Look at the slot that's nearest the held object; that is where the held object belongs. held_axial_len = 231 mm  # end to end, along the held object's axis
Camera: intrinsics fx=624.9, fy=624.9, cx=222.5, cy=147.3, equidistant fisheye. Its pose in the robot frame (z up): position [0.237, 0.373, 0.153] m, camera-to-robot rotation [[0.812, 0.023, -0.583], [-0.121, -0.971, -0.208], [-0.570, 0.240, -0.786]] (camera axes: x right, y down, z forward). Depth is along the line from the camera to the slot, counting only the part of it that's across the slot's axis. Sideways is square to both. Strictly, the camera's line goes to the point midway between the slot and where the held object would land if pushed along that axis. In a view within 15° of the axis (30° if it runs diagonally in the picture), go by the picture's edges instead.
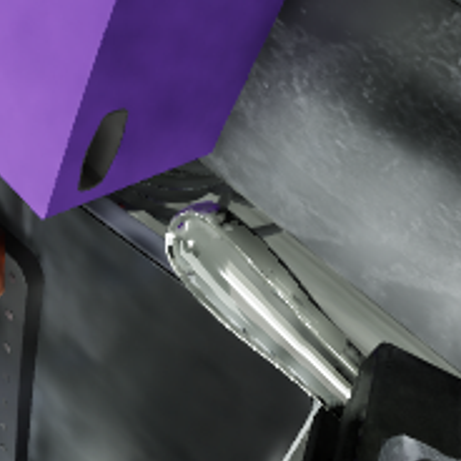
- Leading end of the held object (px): (178, 218)
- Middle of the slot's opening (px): (102, 151)
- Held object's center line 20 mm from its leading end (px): (240, 281)
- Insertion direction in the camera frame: [-0.73, -0.58, 0.36]
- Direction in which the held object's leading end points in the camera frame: [-0.67, -0.61, 0.43]
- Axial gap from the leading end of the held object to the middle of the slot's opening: 25 mm
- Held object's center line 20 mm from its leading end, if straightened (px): (246, 277)
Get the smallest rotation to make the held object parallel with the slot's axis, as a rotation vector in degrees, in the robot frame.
[3, 5, 0]
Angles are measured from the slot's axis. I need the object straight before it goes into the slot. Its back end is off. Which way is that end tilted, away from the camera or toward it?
Toward the camera.
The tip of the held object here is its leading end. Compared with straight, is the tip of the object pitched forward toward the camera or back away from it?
The tip is pitched back away from the camera.
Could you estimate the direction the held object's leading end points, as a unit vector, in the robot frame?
[-0.81, 0.58, -0.10]
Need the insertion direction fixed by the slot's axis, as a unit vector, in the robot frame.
[-0.82, 0.58, 0.00]
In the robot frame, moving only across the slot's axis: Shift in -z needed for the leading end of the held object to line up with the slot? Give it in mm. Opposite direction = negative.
0
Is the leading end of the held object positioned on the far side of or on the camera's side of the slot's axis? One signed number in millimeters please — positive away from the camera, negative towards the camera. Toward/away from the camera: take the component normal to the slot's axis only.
0
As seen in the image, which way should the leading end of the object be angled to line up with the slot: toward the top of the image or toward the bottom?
bottom
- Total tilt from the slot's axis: 6°
